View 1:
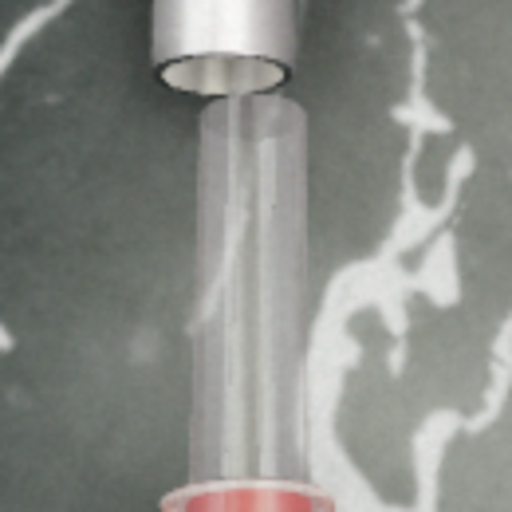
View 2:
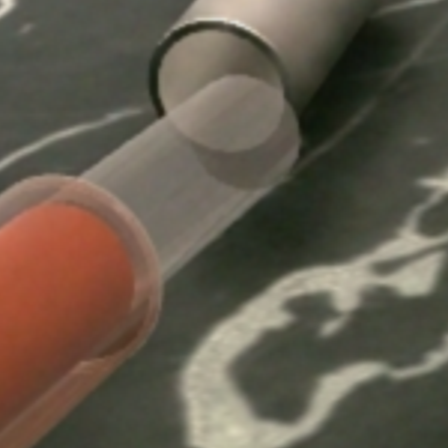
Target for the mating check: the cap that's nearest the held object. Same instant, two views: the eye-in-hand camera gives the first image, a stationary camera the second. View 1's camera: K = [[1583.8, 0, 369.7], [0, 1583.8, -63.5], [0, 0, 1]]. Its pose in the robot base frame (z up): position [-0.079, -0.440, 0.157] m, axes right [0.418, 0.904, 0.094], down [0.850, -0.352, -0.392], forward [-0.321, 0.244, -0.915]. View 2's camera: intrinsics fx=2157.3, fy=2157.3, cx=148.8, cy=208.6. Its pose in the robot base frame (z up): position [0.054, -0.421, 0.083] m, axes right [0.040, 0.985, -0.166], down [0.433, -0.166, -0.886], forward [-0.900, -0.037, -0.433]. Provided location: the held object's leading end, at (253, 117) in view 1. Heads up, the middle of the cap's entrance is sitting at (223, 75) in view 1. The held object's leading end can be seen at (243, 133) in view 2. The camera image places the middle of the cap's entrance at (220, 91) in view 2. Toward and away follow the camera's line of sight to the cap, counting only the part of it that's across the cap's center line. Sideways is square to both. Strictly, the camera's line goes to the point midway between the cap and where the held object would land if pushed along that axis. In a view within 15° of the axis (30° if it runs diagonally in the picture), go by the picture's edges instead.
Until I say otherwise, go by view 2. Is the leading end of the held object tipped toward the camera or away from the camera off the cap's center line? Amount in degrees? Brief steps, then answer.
If it were straight, the held object would be seen about 33° from end-on
It's seen about 27° from end-on
Its rear end leans 33 - 27 = 6° toward the camera, so its leading end points away from the camera
=> 6 degrees away
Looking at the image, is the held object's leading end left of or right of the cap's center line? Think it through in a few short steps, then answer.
Leading end at (243, 133), cap at (220, 91)
Gap along the axis ≈ 3.5 mm
Pushed straight in, it lands at (256, 115)
Its miss has a component of 42.8 px right
Scale that way ≈ 11.23 px/mm
Offset = 42.8 / 11.23 = 3.8 mm
=> Right
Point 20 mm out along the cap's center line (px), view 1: (221, 280)
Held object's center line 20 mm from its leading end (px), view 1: (250, 313)
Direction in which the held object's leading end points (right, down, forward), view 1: [-0.03, -0.84, 0.54]
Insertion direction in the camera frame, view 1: [-0.03, -0.92, 0.39]
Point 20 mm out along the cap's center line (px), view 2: (141, 195)
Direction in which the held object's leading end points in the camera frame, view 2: [0.39, -0.31, 0.87]
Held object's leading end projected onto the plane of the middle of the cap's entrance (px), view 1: (253, 83)
